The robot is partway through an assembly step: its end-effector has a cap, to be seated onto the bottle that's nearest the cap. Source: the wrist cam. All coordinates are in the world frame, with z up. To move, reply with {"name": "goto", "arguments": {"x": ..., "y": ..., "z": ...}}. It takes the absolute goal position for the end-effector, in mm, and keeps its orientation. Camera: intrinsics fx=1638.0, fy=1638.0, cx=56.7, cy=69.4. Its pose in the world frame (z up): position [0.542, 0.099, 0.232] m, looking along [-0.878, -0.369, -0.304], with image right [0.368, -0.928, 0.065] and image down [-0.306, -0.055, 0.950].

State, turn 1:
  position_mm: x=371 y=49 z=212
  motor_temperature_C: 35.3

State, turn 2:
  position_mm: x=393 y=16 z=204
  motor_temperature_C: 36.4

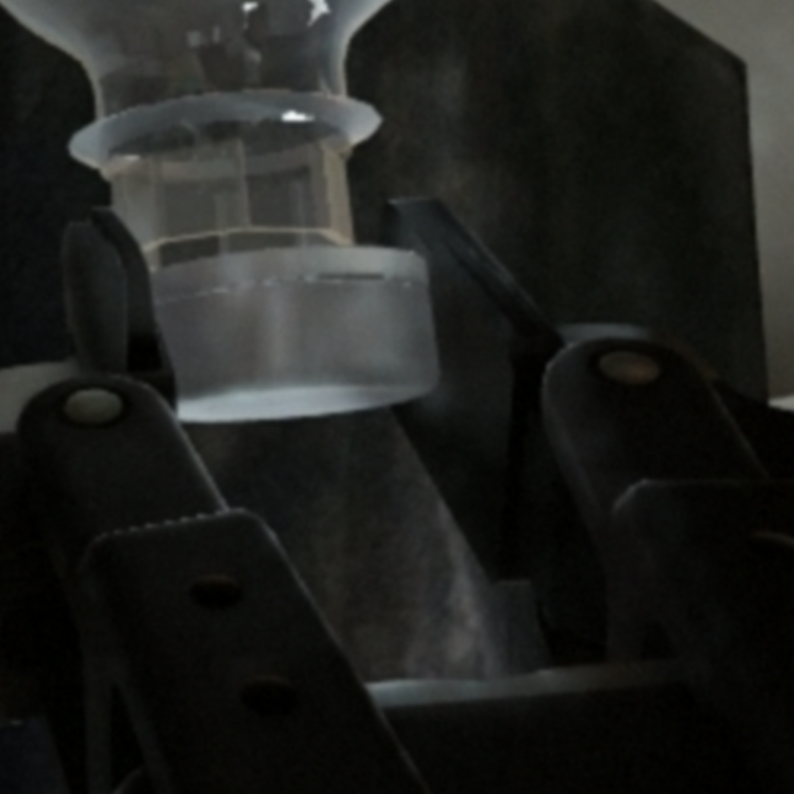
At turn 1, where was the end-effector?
x=371 y=49 z=212
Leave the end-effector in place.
{"name": "goto", "arguments": {"x": 393, "y": 16, "z": 204}}
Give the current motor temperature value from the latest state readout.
36.4 C
